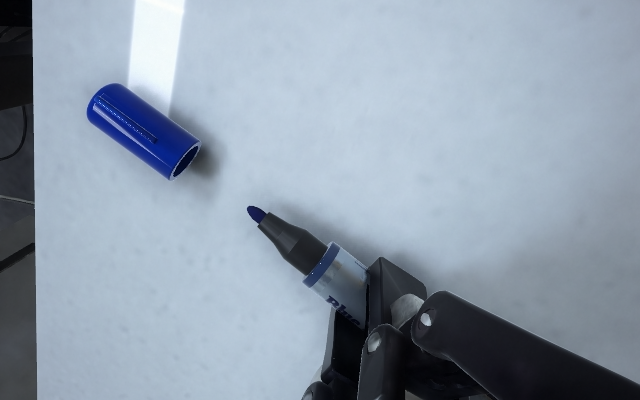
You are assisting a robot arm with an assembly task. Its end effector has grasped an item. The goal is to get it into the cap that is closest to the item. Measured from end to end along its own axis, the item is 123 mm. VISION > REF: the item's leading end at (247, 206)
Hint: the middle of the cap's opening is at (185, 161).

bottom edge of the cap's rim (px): (173, 176)
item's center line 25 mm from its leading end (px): (303, 250)
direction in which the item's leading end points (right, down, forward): [-0.78, -0.62, -0.03]
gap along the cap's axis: 26.8 mm
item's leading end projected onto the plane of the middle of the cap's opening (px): (183, 160)
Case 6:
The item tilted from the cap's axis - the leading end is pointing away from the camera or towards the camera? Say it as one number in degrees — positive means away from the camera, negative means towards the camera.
3.9
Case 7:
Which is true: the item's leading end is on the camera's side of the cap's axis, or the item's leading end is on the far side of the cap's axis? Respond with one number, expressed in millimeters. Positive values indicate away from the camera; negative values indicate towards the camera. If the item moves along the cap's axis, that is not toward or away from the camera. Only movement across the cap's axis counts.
-3.5
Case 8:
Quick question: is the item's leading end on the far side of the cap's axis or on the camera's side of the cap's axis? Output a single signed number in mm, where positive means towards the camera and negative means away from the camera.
3.5
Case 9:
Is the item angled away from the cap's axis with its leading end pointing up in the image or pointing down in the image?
up
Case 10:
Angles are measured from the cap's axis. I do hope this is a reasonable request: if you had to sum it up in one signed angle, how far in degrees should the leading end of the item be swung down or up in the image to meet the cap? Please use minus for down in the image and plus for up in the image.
-2.0°
